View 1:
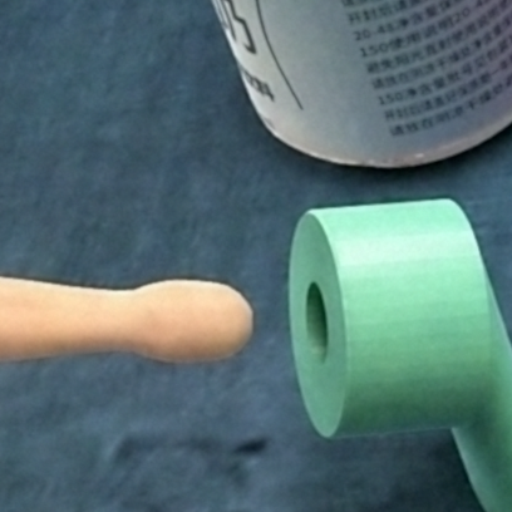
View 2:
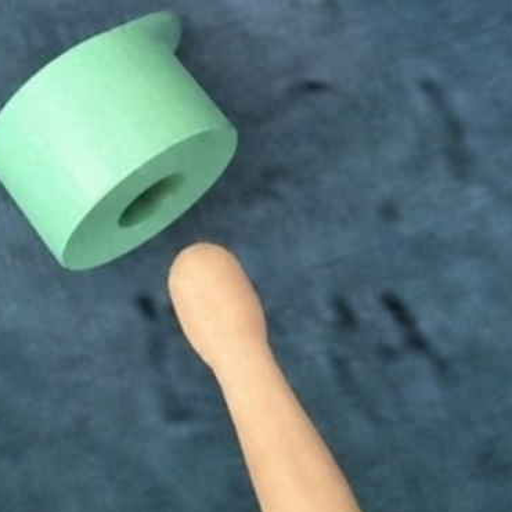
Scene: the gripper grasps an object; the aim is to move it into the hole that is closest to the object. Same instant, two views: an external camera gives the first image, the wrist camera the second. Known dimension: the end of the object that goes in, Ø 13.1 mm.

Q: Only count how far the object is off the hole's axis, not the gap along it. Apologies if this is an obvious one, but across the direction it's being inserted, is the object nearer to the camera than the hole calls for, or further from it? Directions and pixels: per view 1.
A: nearer

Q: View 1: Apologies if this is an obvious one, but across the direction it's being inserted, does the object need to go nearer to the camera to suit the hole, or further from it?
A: further

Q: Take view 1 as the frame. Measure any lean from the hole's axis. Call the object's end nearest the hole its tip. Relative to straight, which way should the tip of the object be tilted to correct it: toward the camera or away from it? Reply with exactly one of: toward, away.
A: away

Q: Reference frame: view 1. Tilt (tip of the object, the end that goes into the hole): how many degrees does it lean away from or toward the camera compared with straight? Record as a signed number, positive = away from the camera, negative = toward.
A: -15°

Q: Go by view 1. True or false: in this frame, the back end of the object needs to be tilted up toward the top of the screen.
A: False

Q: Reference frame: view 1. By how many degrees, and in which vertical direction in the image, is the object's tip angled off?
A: 6° down

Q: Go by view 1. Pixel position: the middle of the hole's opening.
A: [316, 324]

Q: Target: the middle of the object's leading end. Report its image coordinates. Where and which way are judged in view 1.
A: [251, 322]

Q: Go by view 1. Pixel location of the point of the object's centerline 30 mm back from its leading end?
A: [66, 319]

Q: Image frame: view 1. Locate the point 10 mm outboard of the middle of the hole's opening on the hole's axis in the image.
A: [256, 330]

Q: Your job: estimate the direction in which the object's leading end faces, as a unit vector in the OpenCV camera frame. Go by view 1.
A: [0.99, 0.01, -0.12]

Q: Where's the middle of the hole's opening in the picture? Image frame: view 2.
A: [152, 200]

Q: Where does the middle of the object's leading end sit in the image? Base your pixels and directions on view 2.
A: [190, 247]

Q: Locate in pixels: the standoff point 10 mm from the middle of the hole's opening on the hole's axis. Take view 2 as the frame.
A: [187, 246]

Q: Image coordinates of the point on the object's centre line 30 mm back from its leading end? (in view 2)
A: [268, 419]

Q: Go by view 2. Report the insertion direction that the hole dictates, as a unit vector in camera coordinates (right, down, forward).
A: [-0.59, -0.73, 0.34]

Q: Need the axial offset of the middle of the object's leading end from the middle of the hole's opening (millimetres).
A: 11.2 mm

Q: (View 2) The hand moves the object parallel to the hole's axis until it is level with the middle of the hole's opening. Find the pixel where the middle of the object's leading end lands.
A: [150, 195]

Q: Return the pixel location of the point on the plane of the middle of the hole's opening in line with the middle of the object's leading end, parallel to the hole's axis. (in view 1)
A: [319, 316]
